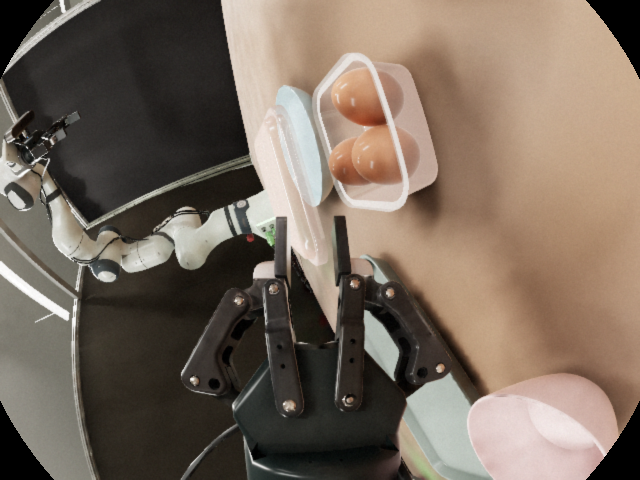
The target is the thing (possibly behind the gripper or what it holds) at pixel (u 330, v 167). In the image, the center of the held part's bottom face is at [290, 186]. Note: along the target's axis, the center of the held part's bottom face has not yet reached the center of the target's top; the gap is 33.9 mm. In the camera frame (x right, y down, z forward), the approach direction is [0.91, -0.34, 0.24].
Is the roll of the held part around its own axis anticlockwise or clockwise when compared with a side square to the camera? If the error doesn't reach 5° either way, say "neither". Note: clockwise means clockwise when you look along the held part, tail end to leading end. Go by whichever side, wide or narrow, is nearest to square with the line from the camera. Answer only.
neither

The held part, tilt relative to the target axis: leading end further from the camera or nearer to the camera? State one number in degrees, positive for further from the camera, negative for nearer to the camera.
1
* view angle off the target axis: 69°

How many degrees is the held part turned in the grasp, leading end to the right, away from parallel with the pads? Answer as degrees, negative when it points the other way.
68
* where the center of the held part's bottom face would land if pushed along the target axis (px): [332, 173]
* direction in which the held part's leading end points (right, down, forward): [0.91, -0.34, 0.25]
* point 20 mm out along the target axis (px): [306, 174]

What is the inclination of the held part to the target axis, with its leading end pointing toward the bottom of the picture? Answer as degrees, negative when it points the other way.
0
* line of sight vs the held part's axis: 78°
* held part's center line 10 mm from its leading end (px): [276, 190]
